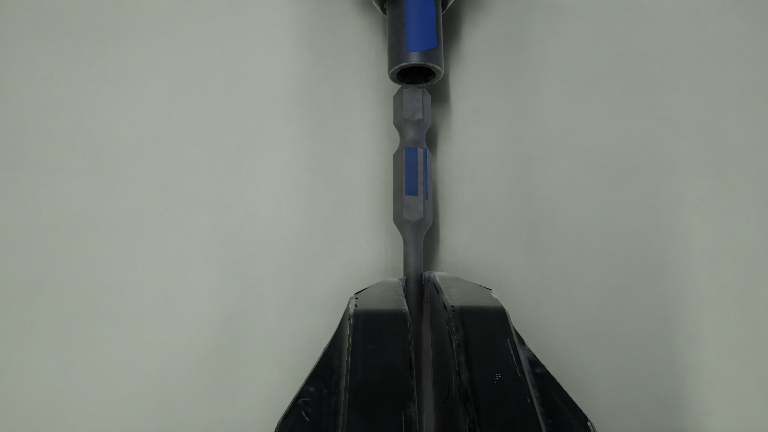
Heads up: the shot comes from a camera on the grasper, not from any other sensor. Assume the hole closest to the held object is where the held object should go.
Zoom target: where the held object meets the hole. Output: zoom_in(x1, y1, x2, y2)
zoom_in(270, 30, 500, 260)
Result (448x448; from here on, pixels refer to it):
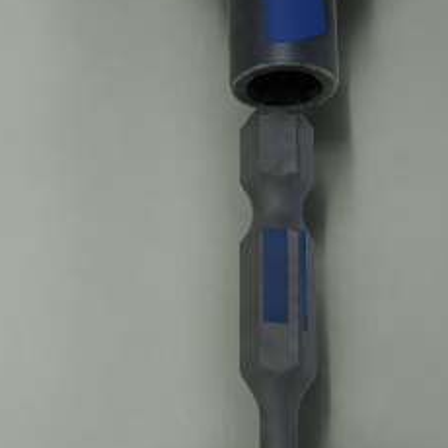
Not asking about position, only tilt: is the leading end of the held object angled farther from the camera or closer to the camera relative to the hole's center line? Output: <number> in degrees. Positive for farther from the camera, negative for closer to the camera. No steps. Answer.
1.5
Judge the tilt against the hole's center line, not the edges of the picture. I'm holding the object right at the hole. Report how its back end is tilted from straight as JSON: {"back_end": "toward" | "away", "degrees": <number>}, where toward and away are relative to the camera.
{"back_end": "toward", "degrees": 1.5}
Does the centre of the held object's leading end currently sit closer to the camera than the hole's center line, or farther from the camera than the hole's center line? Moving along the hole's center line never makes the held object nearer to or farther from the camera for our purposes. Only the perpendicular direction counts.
farther
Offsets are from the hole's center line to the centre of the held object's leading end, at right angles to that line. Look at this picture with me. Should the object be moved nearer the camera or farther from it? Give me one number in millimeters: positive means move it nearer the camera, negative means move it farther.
+3 mm
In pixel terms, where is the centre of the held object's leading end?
[276, 119]
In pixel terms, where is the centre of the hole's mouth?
[284, 88]
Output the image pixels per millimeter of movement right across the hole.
10.6
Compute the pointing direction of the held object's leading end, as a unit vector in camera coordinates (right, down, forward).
[0.00, -0.97, 0.25]
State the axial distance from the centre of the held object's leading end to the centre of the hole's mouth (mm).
2
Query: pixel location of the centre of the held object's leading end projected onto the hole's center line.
[284, 105]
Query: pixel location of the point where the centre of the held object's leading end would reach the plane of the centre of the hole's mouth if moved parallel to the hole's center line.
[276, 102]
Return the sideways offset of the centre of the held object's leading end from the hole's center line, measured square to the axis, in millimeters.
3
